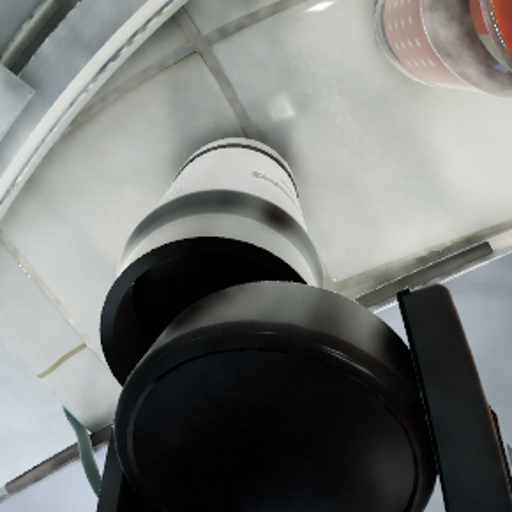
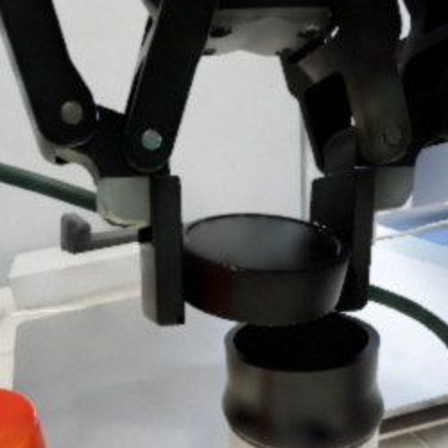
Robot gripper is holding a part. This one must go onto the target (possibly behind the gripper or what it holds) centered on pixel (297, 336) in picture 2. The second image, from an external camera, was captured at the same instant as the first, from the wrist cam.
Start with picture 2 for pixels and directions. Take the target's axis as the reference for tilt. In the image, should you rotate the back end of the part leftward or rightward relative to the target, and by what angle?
Leftward, 11°
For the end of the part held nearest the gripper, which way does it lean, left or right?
right
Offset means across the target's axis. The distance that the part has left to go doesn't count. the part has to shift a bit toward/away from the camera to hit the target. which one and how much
toward, 5 mm
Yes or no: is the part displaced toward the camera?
No
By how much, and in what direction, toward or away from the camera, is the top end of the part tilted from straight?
6° toward the camera
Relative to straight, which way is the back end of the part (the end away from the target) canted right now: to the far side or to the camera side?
Camera side
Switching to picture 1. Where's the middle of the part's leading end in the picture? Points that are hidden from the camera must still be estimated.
(282, 417)
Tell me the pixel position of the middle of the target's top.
(210, 345)
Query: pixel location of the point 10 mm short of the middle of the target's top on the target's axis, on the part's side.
(205, 381)
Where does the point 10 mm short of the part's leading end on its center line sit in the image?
(272, 460)
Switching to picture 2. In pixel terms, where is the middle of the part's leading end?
(252, 285)
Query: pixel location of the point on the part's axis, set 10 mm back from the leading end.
(257, 251)
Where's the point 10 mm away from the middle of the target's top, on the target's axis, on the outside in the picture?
(297, 302)
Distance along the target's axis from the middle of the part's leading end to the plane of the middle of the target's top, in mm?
14 mm
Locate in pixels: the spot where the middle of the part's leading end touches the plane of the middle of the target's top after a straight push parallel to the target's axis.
(254, 330)
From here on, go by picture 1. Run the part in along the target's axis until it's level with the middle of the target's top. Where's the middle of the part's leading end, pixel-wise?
(279, 364)
